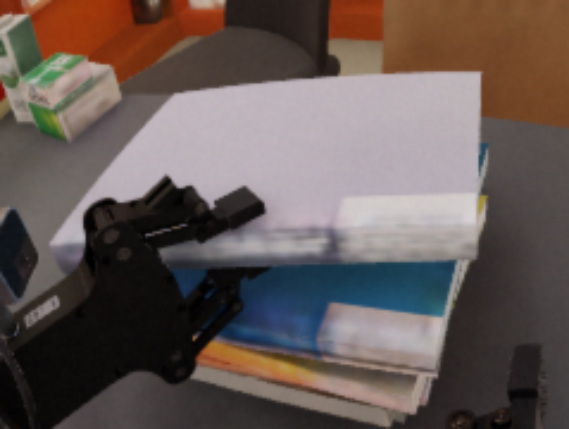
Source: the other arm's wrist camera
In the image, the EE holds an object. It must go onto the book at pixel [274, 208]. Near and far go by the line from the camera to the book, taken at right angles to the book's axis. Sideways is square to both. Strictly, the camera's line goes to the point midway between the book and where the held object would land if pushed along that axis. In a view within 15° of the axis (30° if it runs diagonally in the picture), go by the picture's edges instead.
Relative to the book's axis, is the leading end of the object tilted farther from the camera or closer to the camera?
Closer

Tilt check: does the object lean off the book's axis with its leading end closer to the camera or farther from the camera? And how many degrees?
7.2° closer

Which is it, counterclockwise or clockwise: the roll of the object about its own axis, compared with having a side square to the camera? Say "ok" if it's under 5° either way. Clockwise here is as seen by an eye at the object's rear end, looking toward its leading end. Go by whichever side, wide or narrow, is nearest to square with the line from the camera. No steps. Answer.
Clockwise

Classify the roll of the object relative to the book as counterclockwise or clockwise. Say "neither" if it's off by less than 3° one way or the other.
Counterclockwise

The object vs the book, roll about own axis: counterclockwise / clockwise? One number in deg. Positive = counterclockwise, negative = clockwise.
9.1

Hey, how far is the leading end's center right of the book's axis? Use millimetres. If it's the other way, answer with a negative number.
12

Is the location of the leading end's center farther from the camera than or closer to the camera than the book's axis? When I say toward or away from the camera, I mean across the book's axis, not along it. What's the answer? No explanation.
Farther
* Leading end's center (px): (285, 170)
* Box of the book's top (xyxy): [63, 119, 489, 356]
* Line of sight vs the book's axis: 51.1°
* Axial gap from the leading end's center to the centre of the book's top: 17 mm
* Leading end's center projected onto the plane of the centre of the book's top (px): (290, 193)
